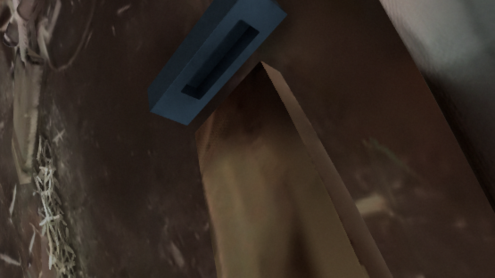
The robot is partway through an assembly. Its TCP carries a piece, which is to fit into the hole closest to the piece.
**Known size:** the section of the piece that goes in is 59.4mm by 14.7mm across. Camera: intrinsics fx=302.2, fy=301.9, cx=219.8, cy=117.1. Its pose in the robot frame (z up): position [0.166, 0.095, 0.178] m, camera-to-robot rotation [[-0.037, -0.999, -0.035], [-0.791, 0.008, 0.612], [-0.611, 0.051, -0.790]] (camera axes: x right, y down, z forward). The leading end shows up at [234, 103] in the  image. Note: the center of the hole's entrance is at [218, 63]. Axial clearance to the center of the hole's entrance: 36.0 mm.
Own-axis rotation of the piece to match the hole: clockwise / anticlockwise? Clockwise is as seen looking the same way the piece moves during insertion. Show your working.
Across its leading end, its midline runs from [203, 136] to [269, 64]
Matched to the hole, that would run from [202, 136] to [271, 65]
So it's rolled about 2° anticlockwise
So: Clockwise
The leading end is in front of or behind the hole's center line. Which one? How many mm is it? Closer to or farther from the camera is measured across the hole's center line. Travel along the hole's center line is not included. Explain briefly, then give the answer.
Leading end at [234, 103], hole at [218, 63]
Gap along the axis ≈ 36.0 mm
Pushed straight in, it lands at [219, 66]
Its miss has a component of 3.1 px away from the viewer
Scale that way ≈ 1.27 px/mm
Offset = 3.1 / 1.27 = 2.4 mm
So: Behind, 2.4 mm
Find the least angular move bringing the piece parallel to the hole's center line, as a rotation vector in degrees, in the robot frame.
[5, -5, 0]
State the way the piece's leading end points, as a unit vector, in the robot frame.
[0.64, 0.55, -0.54]
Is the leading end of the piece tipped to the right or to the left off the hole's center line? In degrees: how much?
Right, 4°
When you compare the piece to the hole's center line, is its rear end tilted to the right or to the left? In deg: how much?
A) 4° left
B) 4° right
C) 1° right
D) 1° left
A
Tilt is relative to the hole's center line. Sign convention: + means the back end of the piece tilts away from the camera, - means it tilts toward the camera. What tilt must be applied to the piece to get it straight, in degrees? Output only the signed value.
+5
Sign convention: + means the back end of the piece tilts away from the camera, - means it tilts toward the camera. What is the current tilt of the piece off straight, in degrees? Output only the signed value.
-5
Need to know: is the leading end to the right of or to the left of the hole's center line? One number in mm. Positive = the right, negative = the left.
0.0
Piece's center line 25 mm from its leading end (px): [242, 135]
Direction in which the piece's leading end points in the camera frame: [-0.13, -0.66, 0.74]
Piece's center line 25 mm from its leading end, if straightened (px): [247, 137]
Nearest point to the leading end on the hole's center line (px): [232, 100]
